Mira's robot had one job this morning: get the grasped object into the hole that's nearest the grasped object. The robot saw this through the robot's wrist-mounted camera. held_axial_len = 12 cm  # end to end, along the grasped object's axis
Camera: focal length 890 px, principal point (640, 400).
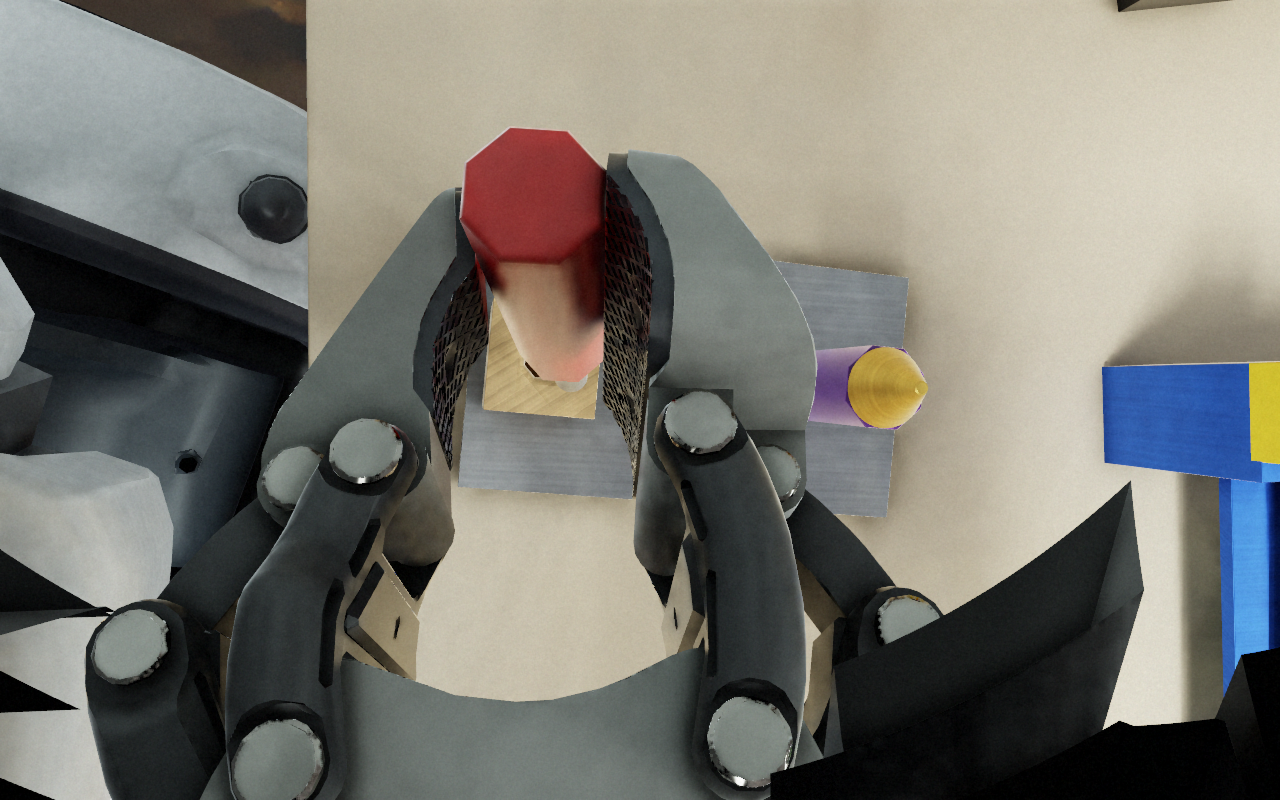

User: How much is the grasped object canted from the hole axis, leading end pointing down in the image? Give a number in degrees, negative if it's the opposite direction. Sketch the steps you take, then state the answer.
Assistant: Leading end at (571, 376)
50 mm back along its center line: (561, 329)
If it were straight, that would be at (598, 374)
The difference has a component of 45.4 px up in the image
At about 4.96 px/mm, that's 45.4 / 4.96 = 9.2 mm
Its rear end leans asin(9.2 / 50) = 11° that way, so its leading end points down in the image
Final answer: 11
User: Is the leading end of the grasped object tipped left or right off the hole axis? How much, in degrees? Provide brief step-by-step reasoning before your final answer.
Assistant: Leading end at (571, 376)
50 mm back along its center line: (561, 329)
If it were straight, that would be at (598, 374)
The difference has a component of 35.8 px left
At about 4.94 px/mm, that's 35.8 / 4.94 = 7.2 mm
Its rear end leans asin(7.2 / 50) = 8° that way, so its leading end points right
Final answer: Right, 8 deg
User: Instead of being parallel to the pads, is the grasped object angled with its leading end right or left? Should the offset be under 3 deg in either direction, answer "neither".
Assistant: neither
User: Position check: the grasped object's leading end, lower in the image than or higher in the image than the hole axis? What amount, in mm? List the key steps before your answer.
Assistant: Leading end at (571, 376), hole at (544, 359)
Gap along the axis ≈ 11.8 mm
Pushed straight in, it lands at (566, 376)
Its miss has a component of 17.5 px down in the image
Scale that way ≈ 3.72 px/mm
Offset = 17.5 / 3.72 = 4.7 mm
Final answer: Lower, 4.7 mm
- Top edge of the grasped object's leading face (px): (571, 360)
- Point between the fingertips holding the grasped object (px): (544, 193)
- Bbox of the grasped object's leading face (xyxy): [554, 360, 587, 392]
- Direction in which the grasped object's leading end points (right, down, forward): [-0.04, 0.16, 0.99]
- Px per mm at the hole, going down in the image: 3.7
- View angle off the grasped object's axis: 11 deg
